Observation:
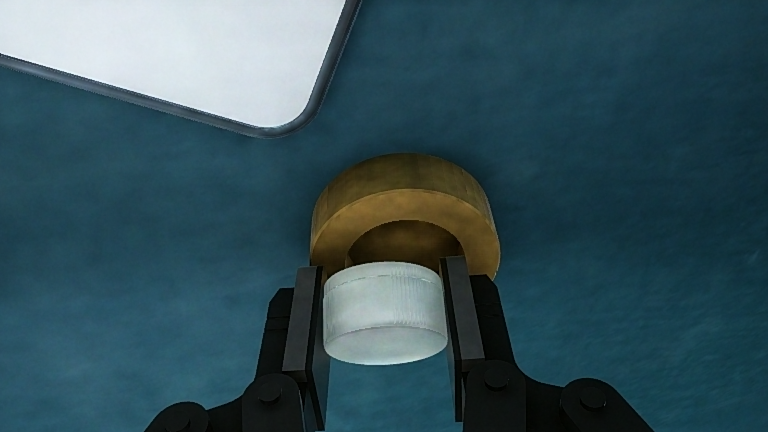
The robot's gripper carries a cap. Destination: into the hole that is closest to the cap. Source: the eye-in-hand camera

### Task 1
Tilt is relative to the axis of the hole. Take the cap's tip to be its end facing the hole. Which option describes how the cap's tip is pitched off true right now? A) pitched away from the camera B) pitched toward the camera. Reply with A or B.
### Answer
B

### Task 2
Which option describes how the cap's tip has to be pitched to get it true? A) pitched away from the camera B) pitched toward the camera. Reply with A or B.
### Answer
A

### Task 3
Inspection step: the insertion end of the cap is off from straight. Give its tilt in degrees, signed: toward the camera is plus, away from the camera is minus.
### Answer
21.0°

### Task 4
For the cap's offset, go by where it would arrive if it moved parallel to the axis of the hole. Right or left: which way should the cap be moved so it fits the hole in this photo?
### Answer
right
